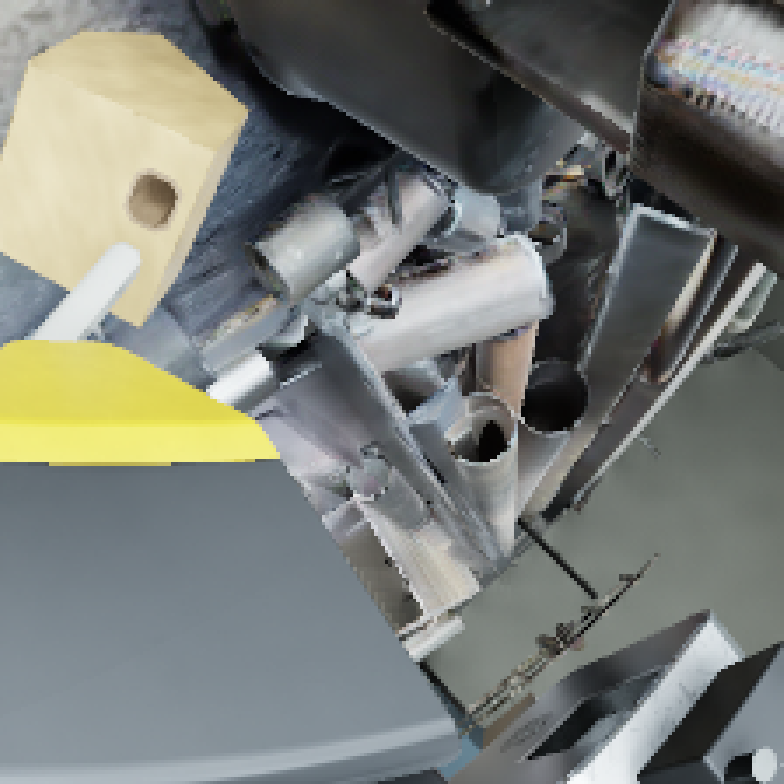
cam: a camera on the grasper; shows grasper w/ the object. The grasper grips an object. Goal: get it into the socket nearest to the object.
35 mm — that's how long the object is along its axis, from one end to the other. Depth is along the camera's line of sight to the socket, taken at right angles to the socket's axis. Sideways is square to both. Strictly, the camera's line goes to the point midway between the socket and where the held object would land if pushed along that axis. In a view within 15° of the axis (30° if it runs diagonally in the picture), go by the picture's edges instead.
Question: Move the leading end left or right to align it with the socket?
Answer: left

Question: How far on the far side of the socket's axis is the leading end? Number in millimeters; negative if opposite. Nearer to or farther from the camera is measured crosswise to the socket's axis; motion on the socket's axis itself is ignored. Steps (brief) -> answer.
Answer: Leading end at (129, 254), socket at (152, 200)
Gap along the axis ≈ 25.0 mm
Pushed straight in, it lands at (181, 193)
Its miss has a component of 24.1 px toward the camera
Scale that way ≈ 4.64 px/mm
Offset = 24.1 / 4.64 = 5.2 mm
Answer: -5.2

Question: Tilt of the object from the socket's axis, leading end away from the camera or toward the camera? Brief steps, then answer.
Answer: Leading end at (129, 254)
10 mm back along its center line: (95, 295)
If it were straight, that would be at (104, 285)
The difference has a component of 15.2 px away from the camera
At about 5.19 px/mm, that's 15.2 / 5.19 = 2.9 mm
Its back end leans asin(2.9 / 10) = 17° that way, so its leading end points toward the camera
Answer: toward

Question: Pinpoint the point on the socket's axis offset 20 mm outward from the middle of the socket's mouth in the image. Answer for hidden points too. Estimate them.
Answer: (110, 248)

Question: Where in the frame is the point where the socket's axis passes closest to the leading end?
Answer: (97, 261)
